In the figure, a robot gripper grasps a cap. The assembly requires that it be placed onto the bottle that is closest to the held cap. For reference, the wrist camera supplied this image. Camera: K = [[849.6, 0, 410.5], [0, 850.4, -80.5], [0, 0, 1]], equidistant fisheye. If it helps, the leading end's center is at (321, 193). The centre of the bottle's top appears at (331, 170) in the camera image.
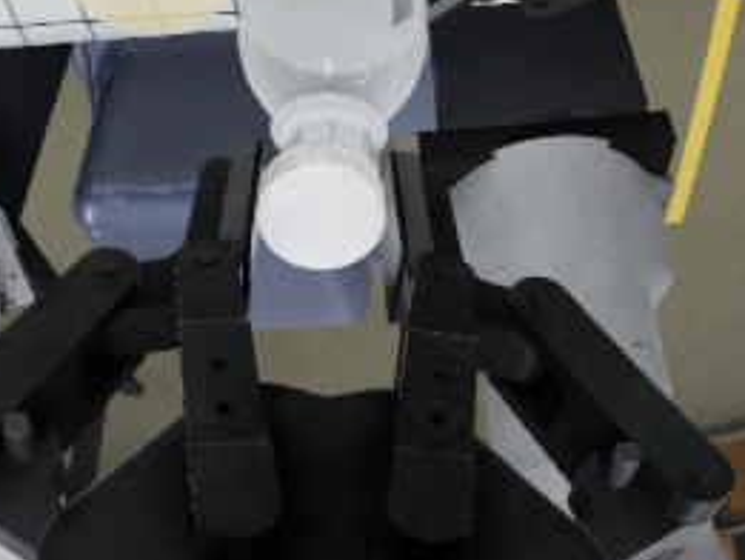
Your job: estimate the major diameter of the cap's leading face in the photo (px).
123 px

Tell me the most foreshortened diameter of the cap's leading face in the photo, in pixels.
102 px

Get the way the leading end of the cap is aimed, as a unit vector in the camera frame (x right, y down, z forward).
[-0.09, -0.24, 0.97]

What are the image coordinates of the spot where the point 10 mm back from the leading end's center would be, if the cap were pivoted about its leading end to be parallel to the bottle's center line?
(320, 228)

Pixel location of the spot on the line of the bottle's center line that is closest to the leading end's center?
(330, 209)

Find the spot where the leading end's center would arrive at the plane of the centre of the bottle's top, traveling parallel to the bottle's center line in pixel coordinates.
(322, 153)

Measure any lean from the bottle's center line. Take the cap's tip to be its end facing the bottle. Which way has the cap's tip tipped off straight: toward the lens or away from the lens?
Away from the lens, by 24°.

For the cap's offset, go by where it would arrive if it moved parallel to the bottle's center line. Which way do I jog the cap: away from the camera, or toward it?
away

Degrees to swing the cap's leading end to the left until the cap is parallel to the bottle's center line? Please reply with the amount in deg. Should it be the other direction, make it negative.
-1
